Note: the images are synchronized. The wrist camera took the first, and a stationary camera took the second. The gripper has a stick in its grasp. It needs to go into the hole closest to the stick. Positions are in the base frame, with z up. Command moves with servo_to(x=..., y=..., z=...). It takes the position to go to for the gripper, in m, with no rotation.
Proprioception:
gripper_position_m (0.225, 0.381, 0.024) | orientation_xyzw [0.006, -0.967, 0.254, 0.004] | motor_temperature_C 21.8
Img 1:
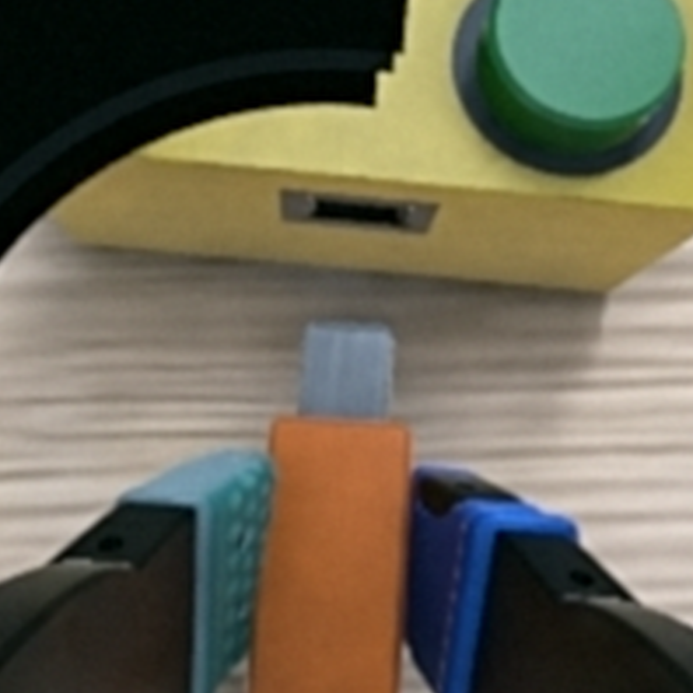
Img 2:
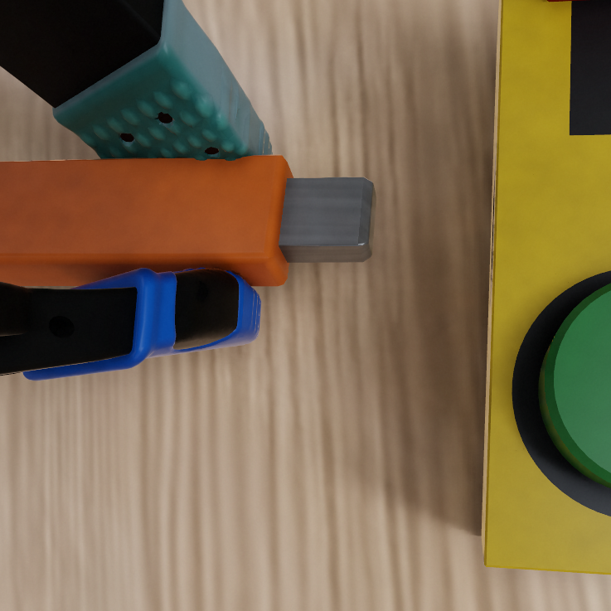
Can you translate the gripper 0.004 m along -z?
servo_to(x=0.225, y=0.381, z=0.020)
